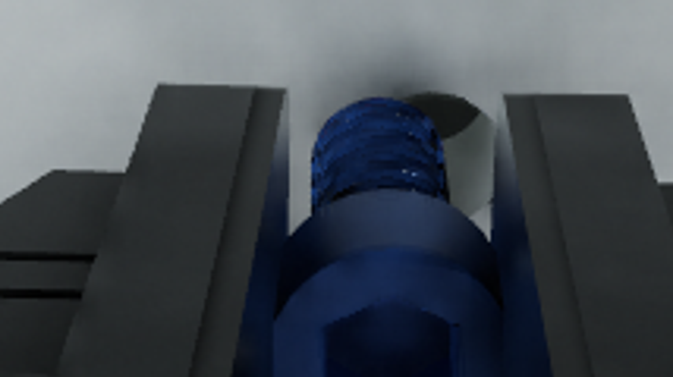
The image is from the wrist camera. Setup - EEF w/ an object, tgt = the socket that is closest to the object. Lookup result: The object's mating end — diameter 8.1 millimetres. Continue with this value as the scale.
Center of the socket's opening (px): [432, 161]
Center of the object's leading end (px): [377, 155]
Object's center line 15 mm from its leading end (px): [384, 255]
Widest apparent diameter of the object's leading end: 134 px
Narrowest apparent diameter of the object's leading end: 122 px
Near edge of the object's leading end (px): [372, 93]
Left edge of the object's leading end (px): [310, 161]
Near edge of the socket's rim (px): [427, 94]
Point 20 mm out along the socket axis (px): [446, 299]
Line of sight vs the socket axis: 22.4°
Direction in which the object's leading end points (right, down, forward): [-0.10, -0.32, 0.94]
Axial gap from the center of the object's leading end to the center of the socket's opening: 2.3 mm
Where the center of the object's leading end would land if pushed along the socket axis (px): [377, 141]
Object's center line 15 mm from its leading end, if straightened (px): [382, 257]
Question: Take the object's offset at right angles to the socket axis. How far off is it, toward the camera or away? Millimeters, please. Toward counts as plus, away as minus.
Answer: +1.6 mm
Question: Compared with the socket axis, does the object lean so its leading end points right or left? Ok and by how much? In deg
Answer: 0.4° left
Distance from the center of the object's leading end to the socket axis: 3.7 mm
